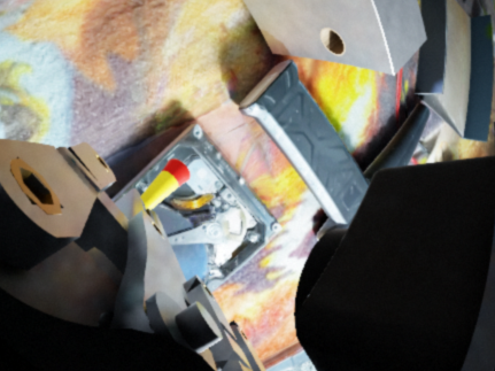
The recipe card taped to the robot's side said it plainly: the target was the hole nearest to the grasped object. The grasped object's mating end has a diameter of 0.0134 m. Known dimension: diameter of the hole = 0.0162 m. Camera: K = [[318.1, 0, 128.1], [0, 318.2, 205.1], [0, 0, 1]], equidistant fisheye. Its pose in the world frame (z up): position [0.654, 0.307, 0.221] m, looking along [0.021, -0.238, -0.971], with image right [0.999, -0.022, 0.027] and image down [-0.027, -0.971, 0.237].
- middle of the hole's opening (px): (332, 41)
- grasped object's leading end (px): (181, 167)
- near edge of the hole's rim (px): (339, 36)
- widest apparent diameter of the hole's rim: 29 px
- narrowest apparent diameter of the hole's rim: 16 px
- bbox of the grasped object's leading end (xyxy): [170, 157, 191, 178]
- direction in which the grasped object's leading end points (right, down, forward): [0.68, -0.66, 0.31]
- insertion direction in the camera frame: [0.77, -0.63, -0.13]
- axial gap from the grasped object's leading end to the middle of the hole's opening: 116.3 mm
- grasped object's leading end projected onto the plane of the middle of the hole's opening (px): (333, 42)
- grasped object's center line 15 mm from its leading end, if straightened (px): (157, 187)
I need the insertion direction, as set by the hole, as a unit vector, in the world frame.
[0.78, 0.63, 0.00]
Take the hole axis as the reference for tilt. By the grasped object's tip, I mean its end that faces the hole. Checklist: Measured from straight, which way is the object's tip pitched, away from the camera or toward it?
The tip is pitched 26° away from the camera.
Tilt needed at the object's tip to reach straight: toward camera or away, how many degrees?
Toward, 26°
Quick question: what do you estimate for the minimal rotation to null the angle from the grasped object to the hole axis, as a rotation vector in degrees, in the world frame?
[17, -21, 1]
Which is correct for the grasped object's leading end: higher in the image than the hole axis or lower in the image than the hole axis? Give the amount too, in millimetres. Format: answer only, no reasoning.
lower, 0.4 mm
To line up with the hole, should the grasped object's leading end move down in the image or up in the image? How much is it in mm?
up, 0.4 mm
